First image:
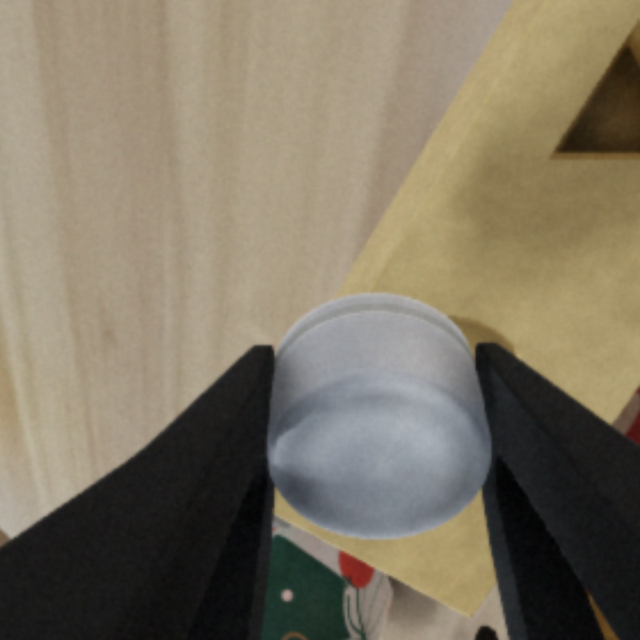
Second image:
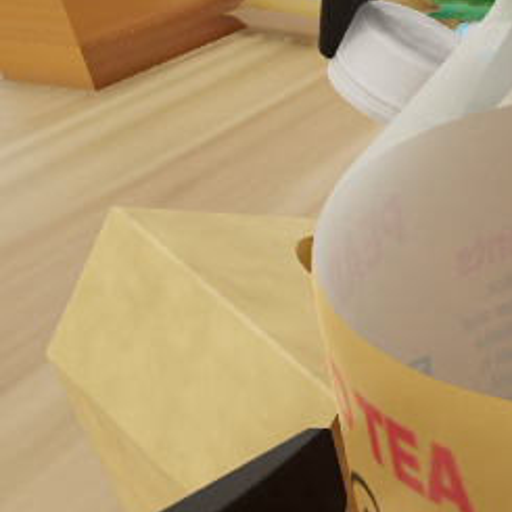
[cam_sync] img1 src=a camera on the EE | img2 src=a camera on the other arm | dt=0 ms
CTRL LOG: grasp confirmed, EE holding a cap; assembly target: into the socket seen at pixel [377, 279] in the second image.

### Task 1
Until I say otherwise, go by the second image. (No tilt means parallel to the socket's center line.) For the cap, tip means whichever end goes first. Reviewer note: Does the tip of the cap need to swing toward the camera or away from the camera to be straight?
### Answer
The tip needs to swing 13° toward the camera.
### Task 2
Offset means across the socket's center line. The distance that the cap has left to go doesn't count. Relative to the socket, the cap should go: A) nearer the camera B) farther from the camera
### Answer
A
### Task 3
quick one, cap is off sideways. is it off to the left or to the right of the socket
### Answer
to the left
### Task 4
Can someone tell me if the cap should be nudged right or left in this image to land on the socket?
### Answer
It should be nudged right.
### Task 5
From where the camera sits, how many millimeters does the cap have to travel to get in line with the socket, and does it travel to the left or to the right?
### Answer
13.5 mm, to the right
